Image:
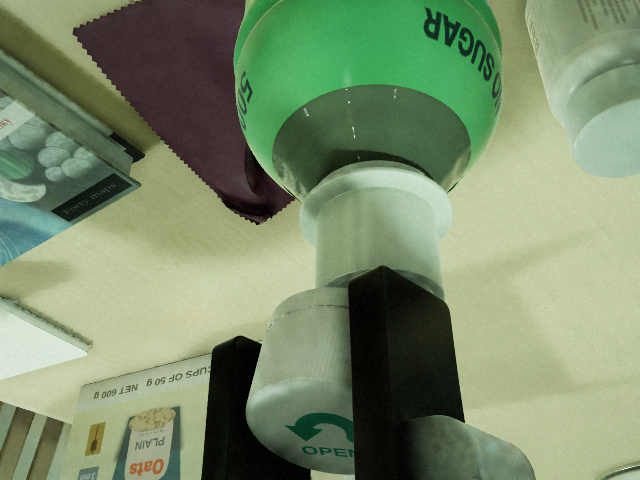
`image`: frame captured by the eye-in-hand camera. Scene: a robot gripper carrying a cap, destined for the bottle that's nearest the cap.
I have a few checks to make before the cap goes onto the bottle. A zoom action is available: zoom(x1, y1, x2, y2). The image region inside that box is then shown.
zoom(140, 150, 470, 480)
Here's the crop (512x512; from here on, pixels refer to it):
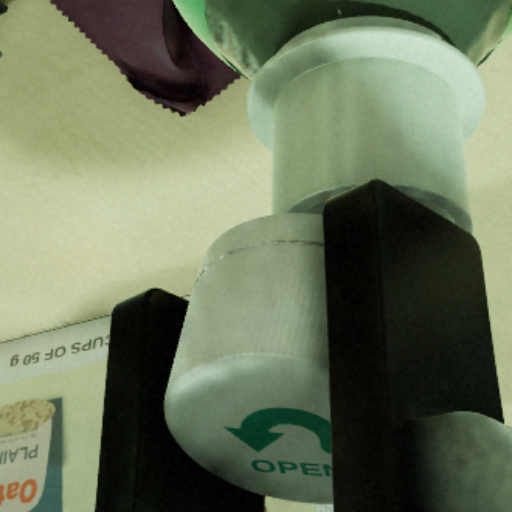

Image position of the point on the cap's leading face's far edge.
[318, 367]

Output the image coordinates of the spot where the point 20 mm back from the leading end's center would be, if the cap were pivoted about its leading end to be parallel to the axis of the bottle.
[319, 452]

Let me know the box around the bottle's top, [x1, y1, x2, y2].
[272, 184, 473, 285]

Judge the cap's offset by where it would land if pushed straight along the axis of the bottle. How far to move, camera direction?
5 mm toward the camera.

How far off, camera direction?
5 mm too far from the camera.

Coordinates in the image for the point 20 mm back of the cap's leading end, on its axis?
[290, 433]

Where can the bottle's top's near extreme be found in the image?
[372, 183]

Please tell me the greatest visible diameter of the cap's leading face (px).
243 px

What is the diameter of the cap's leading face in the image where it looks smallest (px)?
151 px

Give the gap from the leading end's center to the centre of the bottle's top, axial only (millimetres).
5 mm

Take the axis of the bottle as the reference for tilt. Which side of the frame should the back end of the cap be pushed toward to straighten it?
Right

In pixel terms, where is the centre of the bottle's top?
[371, 239]

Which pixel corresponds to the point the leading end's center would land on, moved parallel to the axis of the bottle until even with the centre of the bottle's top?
[316, 260]

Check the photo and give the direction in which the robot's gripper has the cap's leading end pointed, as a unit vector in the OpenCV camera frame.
[0.18, -0.67, 0.72]

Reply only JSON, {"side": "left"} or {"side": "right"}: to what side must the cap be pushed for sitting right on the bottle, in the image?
{"side": "right"}

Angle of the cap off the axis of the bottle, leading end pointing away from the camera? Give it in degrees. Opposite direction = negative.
12

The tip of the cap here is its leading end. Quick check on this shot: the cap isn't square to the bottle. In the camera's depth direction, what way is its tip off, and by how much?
Away from the camera, 12°
